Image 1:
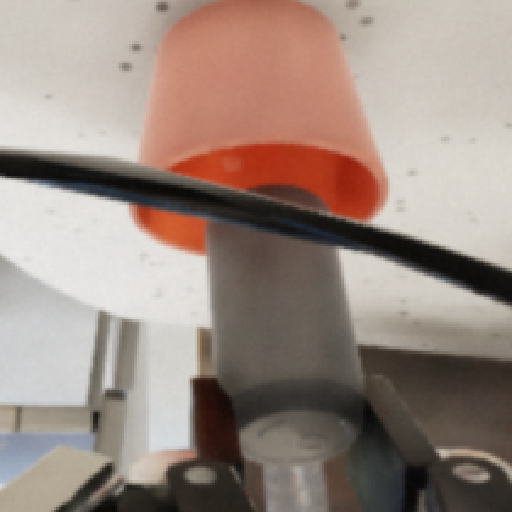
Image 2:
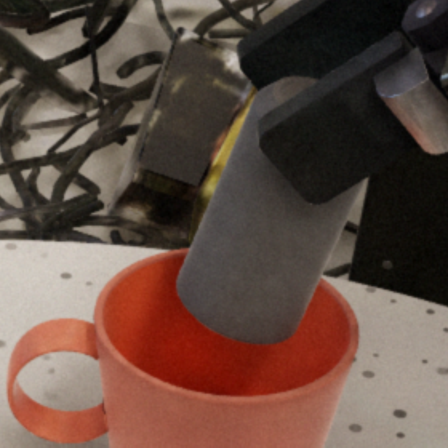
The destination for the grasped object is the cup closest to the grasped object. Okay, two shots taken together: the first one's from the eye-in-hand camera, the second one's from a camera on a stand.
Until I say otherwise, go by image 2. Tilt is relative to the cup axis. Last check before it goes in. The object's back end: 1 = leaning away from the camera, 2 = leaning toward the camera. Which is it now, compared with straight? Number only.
1
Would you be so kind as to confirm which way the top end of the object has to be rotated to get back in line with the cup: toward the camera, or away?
Toward
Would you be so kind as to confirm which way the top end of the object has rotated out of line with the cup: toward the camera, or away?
Away
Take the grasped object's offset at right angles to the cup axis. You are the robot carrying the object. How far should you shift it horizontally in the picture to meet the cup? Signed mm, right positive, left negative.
-1.4 mm
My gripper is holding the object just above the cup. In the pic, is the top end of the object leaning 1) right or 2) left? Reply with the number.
1
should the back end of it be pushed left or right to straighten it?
left
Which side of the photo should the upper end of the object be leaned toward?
The left.
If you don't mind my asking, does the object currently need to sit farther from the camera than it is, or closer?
farther
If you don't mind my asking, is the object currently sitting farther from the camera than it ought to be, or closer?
closer
